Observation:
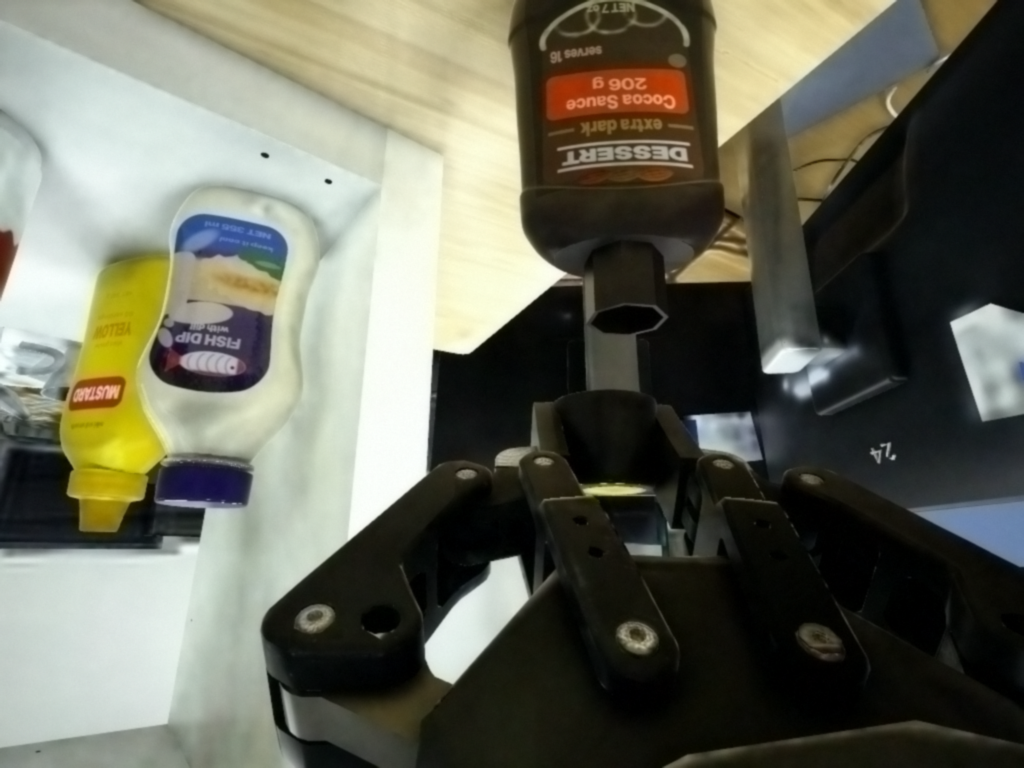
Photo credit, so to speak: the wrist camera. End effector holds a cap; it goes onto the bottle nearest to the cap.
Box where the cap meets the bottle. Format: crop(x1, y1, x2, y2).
crop(510, 240, 780, 510)
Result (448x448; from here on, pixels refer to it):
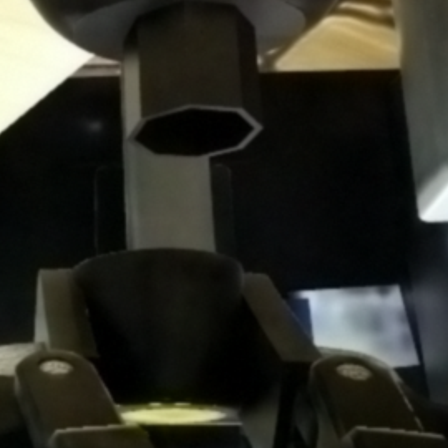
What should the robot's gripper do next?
Move the cap 8.6 mm right and 1.9 mm away from the camera. Then slide it straight on.
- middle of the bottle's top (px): (193, 133)
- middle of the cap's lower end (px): (155, 273)
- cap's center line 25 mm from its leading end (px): (160, 407)
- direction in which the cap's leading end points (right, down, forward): [0.01, -0.95, 0.31]
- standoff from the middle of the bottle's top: 28.7 mm
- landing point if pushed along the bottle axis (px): (149, 132)
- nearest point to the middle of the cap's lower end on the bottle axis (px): (201, 273)
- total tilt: 0°
